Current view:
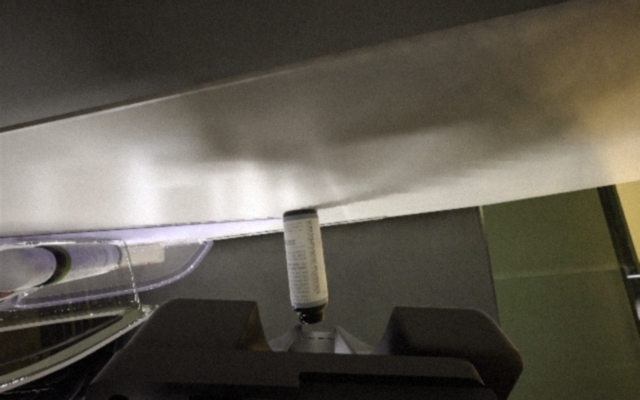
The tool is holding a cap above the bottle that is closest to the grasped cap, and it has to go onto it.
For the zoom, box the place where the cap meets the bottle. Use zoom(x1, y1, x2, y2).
zoom(260, 280, 360, 380)
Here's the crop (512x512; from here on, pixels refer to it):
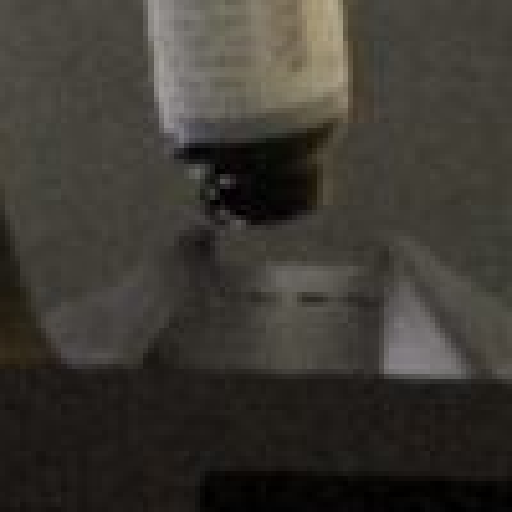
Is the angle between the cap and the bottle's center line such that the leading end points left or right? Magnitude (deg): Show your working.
Leading end at (298, 267)
10 mm back along its center line: (295, 364)
If it were straight, that would be at (308, 354)
The difference has a component of 14.4 px left
At about 8.38 px/mm, that's 14.4 / 8.38 = 1.7 mm
Its rear end leans asin(1.7 / 10) = 10° that way, so its leading end points right
Final answer: Right, 10 deg
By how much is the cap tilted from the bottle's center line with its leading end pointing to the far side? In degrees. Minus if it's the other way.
+23
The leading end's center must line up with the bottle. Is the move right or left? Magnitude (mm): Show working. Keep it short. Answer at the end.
Leading end at (298, 267), bottle at (266, 200)
Gap along the axis ≈ 7.6 mm
Pushed straight on, it lands at (291, 202)
Its miss has a component of 24.6 px right
Scale that way ≈ 8.09 px/mm
Offset = 24.6 / 8.09 = 3.0 mm
Final answer: Left, 3.0 mm
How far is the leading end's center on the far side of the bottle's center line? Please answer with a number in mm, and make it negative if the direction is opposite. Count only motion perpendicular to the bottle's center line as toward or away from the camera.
-2.1
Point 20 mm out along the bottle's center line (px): (285, 371)
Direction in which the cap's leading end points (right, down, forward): [0.04, -0.86, 0.51]
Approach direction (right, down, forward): [-0.12, -0.98, 0.13]
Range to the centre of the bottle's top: 16.7 cm
